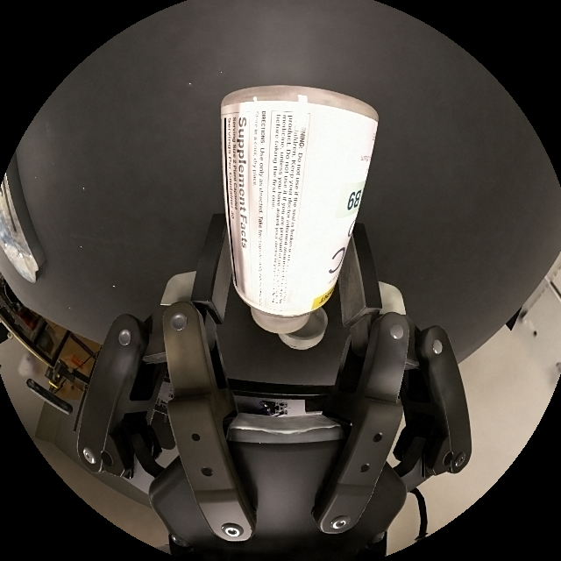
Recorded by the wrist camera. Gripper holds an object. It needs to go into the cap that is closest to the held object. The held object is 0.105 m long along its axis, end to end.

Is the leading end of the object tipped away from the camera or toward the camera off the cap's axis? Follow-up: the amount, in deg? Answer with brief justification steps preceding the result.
If it were straight, the object would be seen about 39° from end-on
It's seen about 38° from end-on
Its back end leans 39 - 38 = 1° toward the camera, so its leading end points away from the camera
So: 1 degree away
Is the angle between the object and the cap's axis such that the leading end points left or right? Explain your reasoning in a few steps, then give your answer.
Leading end at (280,308)
50 mm back along its center line: (287,234)
If it were straight, that would be at (280,232)
The difference has a component of 7.5 px right
At about 2.36 px/mm, that's 7.5 / 2.36 = 3.2 mm
Its back end leans asin(3.2 / 50) = 4° that way, so its leading end points left
So: left
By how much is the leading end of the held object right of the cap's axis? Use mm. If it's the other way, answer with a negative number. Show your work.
Leading end at (280,308), cap at (302,318)
Gap along the axis ≈ 34.5 mm
Pushed straight in, it lands at (281,338)
Its miss has a component of 19.8 px left
Scale that way ≈ 1.34 px/mm
Offset = 19.8 / 1.34 = 14.8 mm
So: -14.8
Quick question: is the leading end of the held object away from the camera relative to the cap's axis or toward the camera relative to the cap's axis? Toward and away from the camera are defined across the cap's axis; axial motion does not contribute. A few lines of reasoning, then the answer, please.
Leading end at (280,308), cap at (302,318)
Gap along the axis ≈ 34.5 mm
Pushed straight in, it lands at (281,338)
Its miss has a component of 21.6 px toward the camera
Scale that way ≈ 1.1 px/mm
Offset = 21.6 / 1.1 = 19.6 mm
So: toward
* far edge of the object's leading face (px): (283,287)
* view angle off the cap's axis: 37 degrees
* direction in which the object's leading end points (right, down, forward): [-0.06, 0.72, 0.69]
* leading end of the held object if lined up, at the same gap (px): (306,286)
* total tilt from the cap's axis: 4 degrees
